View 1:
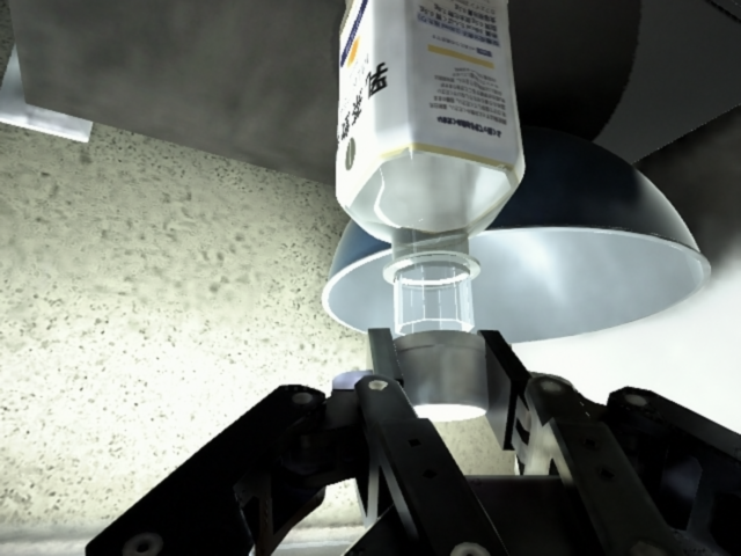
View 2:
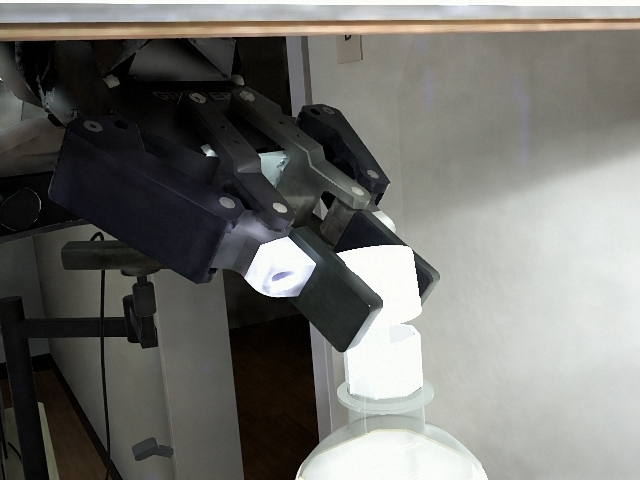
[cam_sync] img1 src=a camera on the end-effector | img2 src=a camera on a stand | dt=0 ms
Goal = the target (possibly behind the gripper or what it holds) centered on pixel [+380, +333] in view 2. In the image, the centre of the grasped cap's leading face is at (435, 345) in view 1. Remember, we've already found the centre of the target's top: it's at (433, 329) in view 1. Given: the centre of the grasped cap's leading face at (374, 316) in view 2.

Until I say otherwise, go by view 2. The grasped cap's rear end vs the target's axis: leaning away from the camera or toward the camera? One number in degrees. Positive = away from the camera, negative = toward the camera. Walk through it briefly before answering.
If it were straight, the grasped cap would be seen about 73° from end-on
It's seen about 76° from end-on
Its rear end leans 76 - 73 = 3° away from the camera, so its leading end points toward the camera
Answer: +3
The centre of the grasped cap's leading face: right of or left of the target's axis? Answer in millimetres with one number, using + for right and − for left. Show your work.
Leading end at (374, 316), target at (380, 333)
Gap along the axis ≈ 5.7 mm
Pushed straight on, it lands at (375, 332)
Its miss has a component of 4.6 px left
Scale that way ≈ 2.99 px/mm
Offset = 4.6 / 2.99 = 1.5 mm
Answer: -1.5
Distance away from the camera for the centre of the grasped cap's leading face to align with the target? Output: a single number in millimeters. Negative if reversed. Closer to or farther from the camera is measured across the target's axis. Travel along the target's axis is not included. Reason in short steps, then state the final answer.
View 2: leading end at (374, 316), target at (380, 333)
View 1: leading end at (435, 345), target at (433, 329)
Let g be the gap along the axis, d the offset away from view 2's camera, and s the offset to the right in view 2
s ≈ -1.5 mm
In view 2 it looks 5.8 mm out along the axis: 0.95 g + 0.31 d = 5.8
In view 1 it looks 0.4 mm across the axis (right is positive): 0.92 d + 0.4 s = 0.4
Solving: g = 5.8 mm, d = 1.1 mm
Answer: -1.1
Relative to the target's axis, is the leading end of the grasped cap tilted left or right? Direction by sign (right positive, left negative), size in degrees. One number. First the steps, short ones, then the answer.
Leading end at (374, 316)
20 mm back along its center line: (366, 257)
If it were straight, that would be at (371, 258)
The difference has a component of 4.2 px left
At about 3.03 px/mm, that's 4.2 / 3.03 = 1.4 mm
Its rear end leans asin(1.4 / 20) = 4° that way, so its leading end points right
Answer: +4
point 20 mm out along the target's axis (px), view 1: (436, 391)
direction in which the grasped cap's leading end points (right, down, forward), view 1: [0.00, -0.90, 0.43]
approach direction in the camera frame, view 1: [0.00, -0.94, 0.35]
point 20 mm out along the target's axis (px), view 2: (376, 275)
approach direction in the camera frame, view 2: [0.07, 0.98, 0.18]
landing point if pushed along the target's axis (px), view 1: (434, 328)
